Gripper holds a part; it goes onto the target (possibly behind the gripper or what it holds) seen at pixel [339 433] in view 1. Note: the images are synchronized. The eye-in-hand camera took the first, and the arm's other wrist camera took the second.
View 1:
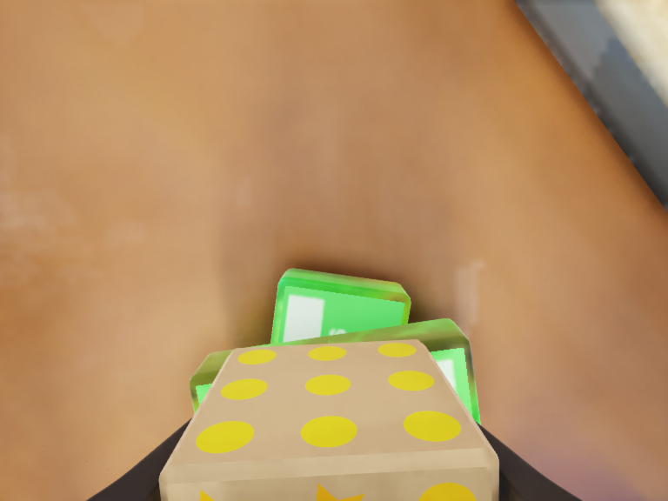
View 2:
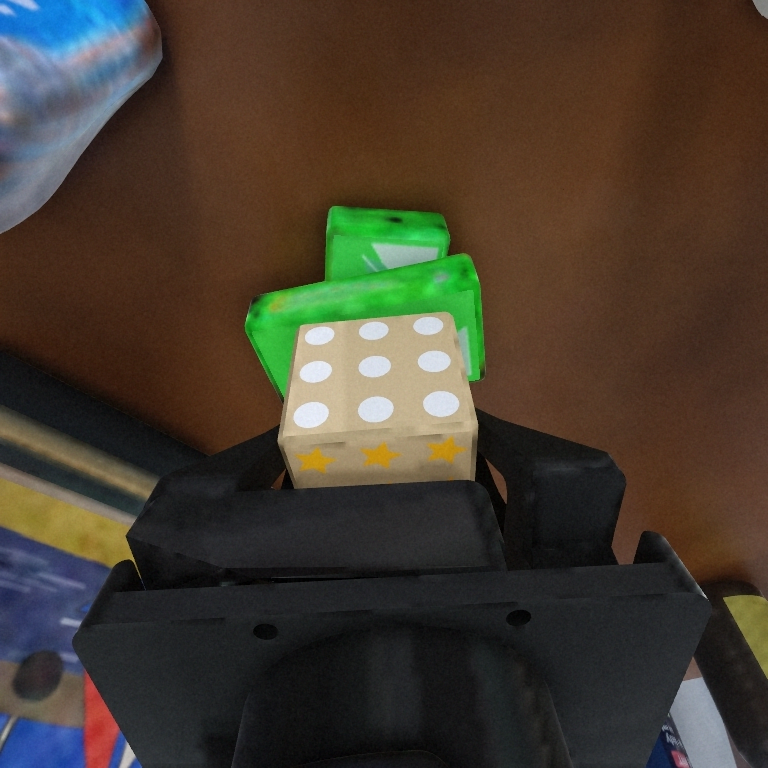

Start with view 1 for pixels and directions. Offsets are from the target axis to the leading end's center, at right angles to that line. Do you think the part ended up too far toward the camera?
Yes
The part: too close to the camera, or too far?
Too close
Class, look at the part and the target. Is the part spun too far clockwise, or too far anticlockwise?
clockwise
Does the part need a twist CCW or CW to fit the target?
It needs a 6° twist CCW.
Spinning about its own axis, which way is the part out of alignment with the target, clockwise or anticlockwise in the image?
It's out clockwise.
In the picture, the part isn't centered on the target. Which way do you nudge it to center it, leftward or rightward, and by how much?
Rightward, 2.5 mm
